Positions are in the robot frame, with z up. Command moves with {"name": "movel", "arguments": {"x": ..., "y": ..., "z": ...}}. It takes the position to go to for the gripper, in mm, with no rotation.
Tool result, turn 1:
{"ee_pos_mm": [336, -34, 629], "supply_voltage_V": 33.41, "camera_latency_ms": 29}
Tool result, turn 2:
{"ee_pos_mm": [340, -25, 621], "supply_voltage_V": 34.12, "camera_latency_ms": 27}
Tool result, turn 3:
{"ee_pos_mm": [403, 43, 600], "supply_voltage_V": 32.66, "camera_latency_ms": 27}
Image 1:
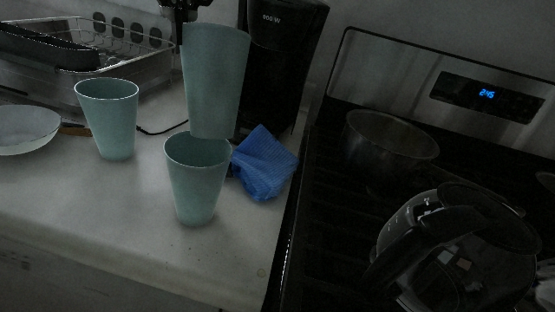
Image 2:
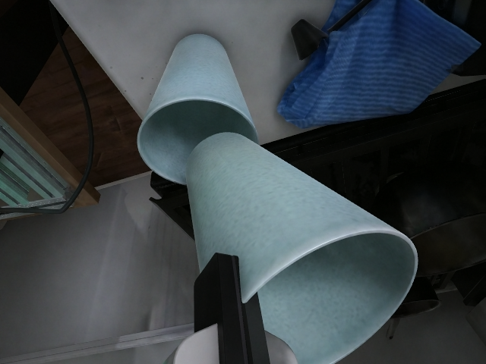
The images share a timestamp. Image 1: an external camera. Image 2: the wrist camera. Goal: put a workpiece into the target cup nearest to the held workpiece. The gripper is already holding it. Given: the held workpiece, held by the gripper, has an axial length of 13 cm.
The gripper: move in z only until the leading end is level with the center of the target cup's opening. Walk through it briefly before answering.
Now at [403, 43, 600]
Move by [0, 0, -13]
x: 403 + 0 = 403
y: 43 + 0 = 43
z: 600 - 13 = 587
So: {"name": "movel", "arguments": {"x": 403, "y": 43, "z": 587}}
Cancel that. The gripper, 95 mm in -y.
{"name": "movel", "arguments": {"x": 403, "y": -52, "z": 600}}
